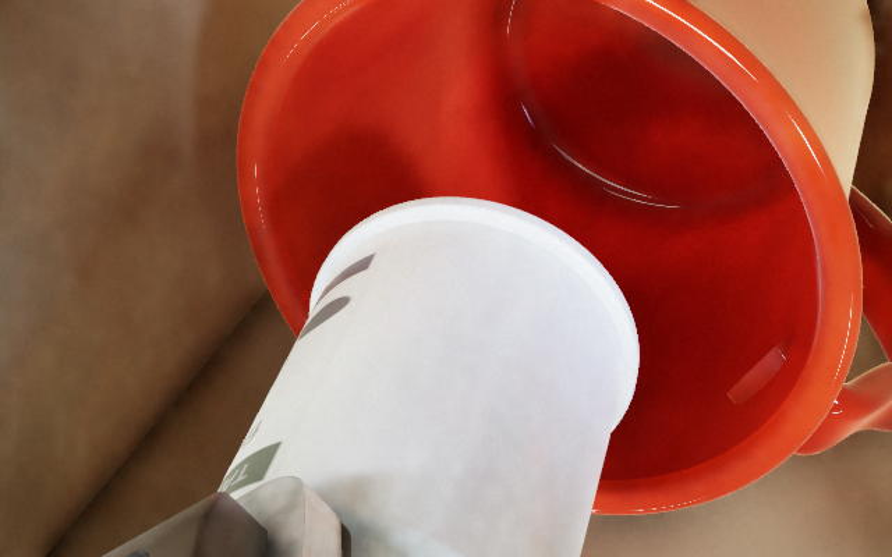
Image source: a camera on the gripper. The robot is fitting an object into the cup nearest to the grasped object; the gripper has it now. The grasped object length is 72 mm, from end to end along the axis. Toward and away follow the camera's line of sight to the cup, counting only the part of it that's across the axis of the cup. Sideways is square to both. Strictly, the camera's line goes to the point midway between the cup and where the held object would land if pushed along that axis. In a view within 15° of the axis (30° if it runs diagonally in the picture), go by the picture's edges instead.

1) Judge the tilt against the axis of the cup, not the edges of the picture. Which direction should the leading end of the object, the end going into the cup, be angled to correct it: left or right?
right

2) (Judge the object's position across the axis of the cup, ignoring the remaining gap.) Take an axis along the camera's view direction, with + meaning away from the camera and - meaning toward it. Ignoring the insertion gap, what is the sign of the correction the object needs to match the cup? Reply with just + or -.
-

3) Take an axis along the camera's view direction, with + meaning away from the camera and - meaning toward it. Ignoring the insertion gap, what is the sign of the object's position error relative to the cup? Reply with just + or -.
+

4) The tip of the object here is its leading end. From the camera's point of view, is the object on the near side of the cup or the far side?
The far side.

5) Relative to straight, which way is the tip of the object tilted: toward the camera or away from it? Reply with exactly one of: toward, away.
away

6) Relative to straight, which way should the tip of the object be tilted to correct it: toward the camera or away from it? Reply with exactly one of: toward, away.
toward
